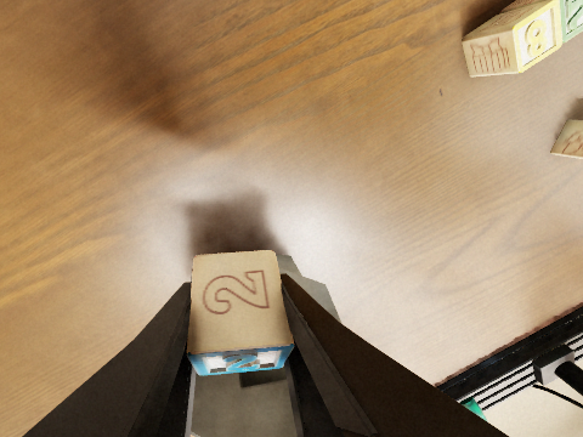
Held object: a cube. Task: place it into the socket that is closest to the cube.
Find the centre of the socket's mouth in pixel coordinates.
(266, 342)
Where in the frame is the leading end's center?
(238, 325)
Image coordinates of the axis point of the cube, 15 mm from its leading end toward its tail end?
(237, 311)
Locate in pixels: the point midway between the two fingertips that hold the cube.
(236, 290)
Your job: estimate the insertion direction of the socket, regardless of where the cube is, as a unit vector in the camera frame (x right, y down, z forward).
[-0.01, 0.74, 0.67]
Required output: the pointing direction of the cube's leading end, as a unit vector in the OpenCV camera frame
[0.00, 0.74, 0.68]
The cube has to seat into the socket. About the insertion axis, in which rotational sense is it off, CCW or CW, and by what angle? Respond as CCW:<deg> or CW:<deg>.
CW:4
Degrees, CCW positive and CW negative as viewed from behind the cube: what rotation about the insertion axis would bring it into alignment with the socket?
4°
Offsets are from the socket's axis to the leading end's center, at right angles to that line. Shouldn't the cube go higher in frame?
Yes
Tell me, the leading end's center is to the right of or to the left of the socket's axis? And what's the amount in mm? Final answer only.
14.6 mm left
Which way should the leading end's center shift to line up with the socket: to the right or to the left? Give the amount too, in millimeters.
14.6 mm right
